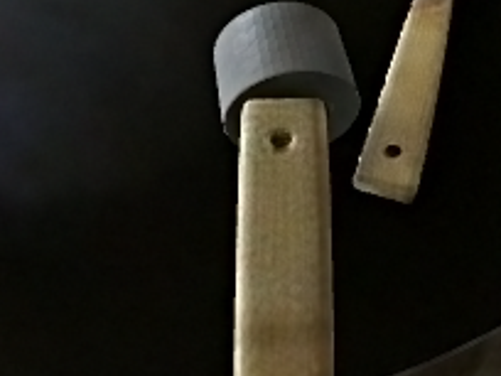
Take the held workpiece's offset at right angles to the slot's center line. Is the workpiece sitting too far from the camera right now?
No
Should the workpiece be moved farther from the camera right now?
Yes
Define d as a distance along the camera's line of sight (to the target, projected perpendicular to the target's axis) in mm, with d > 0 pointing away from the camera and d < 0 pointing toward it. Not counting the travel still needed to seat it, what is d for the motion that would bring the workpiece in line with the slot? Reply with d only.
17.0
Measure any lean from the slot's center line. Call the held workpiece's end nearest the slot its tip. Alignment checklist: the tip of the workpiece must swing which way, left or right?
left
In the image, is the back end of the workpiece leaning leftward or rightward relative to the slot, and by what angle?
Leftward, 10°
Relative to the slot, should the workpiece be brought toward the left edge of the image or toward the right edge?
It should be brought toward the right edge.
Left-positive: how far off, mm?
1.9 mm
